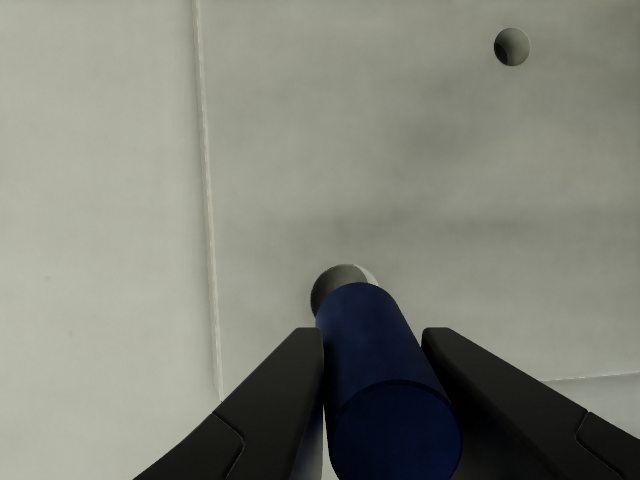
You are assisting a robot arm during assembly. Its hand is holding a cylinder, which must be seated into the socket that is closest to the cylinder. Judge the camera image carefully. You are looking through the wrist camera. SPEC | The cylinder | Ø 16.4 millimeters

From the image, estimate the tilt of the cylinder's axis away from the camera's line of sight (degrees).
18

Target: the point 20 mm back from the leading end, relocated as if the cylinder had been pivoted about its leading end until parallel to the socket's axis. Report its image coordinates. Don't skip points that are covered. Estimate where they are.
(380, 343)

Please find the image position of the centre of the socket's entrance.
(345, 299)

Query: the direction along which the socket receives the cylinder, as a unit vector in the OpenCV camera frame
[-0.12, -0.04, 0.99]

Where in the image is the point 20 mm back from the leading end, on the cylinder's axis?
(370, 360)

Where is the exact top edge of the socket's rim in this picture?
(346, 263)

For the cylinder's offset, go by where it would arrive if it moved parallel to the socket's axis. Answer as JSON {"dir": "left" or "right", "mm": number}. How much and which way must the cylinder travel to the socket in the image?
{"dir": "right", "mm": 3}

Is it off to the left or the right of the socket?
left

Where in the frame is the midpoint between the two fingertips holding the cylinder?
(362, 358)

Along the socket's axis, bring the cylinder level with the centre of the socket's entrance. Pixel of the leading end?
(333, 300)

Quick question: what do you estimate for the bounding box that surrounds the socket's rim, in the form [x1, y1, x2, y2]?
[311, 264, 380, 334]

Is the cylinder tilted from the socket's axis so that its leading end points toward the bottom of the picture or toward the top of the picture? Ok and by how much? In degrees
8 degrees up

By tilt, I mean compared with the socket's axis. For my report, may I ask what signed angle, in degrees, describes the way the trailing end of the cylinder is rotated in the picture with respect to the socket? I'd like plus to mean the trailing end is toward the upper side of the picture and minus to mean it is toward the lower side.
-8°

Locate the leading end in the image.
(358, 323)

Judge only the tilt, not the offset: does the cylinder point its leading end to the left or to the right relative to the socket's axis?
right

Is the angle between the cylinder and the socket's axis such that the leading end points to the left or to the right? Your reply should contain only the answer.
right

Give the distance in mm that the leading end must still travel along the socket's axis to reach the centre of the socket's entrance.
Can't tell exactly from nearly end-on: about 31 to 48 mm. A look from the side would settle it.

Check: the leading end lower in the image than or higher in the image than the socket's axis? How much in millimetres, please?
0 mm

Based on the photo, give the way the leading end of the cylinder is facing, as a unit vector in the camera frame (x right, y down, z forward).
[-0.04, -0.18, 0.98]

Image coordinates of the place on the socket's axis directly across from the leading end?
(374, 321)
